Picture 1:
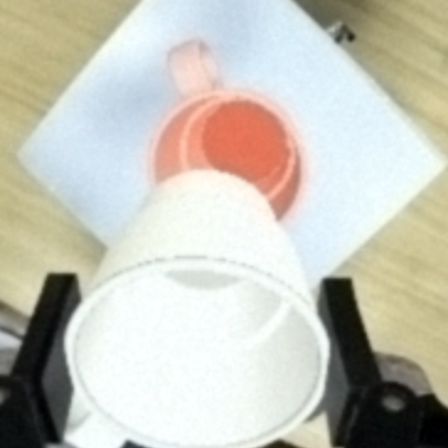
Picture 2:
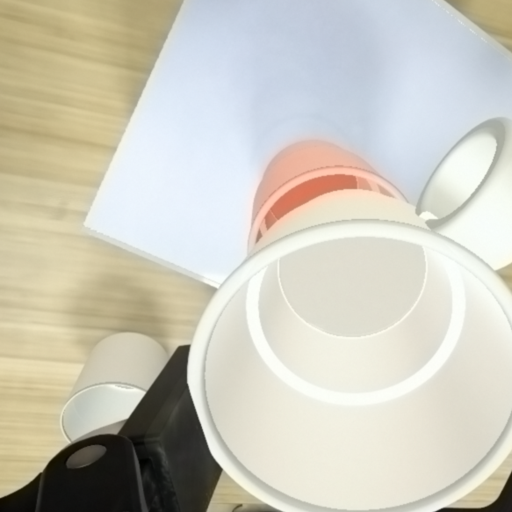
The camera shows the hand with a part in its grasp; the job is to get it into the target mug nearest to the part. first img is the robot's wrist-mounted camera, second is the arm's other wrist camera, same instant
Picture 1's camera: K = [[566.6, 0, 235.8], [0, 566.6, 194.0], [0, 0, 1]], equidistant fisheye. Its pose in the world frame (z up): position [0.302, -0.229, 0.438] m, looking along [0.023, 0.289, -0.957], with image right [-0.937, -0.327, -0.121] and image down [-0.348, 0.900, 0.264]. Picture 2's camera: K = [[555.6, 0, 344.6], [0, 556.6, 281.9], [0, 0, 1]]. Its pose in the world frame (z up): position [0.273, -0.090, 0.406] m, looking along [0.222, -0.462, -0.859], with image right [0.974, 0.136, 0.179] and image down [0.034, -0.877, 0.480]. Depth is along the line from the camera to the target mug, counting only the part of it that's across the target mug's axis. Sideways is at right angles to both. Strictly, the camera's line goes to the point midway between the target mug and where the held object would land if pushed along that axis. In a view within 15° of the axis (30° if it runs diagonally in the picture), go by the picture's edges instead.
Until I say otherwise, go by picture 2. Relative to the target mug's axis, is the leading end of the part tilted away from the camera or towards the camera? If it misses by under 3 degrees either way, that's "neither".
away
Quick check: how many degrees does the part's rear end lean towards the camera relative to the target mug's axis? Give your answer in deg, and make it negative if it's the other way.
11
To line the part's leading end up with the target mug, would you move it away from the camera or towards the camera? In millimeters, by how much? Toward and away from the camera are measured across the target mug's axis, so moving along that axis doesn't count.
12.5 mm away
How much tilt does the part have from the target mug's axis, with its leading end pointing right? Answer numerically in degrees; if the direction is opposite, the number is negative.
6
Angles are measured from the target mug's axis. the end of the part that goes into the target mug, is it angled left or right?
right
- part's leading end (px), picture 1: [206, 233]
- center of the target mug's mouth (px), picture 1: [225, 170]
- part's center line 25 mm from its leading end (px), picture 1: [203, 276]
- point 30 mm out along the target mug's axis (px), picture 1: [212, 190]
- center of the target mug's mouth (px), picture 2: [335, 252]
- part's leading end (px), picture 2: [352, 268]
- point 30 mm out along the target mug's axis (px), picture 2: [351, 293]
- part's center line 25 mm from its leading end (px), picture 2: [355, 302]
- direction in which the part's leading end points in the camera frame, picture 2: [-0.02, -0.36, 0.93]
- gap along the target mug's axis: 37.1 mm
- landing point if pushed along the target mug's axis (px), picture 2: [331, 219]
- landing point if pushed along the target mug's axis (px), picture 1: [222, 202]
